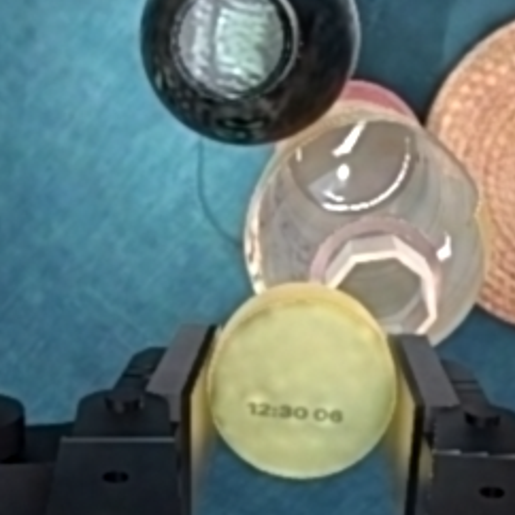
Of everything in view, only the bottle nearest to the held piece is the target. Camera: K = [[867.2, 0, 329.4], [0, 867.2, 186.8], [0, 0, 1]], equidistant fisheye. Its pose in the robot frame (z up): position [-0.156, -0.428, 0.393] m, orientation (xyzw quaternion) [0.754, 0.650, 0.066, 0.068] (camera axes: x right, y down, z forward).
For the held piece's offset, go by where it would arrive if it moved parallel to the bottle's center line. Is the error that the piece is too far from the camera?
No
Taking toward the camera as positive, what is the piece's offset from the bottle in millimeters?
2.2 mm
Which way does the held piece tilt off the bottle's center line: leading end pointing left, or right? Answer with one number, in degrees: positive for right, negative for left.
-2
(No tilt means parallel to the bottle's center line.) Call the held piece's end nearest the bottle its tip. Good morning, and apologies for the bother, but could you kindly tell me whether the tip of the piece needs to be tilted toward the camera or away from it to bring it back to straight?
Toward
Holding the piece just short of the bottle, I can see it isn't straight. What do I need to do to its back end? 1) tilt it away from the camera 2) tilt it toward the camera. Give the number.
1
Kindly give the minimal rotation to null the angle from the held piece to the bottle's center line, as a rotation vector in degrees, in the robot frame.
[2, 9, 0]
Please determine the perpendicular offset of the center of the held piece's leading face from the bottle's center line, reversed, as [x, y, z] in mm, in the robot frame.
[3.2, 16.0, 0.0]
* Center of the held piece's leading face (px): (302, 366)
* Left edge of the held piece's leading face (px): (217, 372)
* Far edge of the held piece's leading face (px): (310, 446)
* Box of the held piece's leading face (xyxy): [216, 281, 387, 446]
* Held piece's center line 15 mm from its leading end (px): (302, 388)
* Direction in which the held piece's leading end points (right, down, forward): [-0.03, -0.04, 1.00]
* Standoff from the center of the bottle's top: 36.4 mm
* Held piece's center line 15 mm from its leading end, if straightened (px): (300, 402)
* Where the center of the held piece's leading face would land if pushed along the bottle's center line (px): (305, 301)
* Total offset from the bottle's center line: 16.4 mm
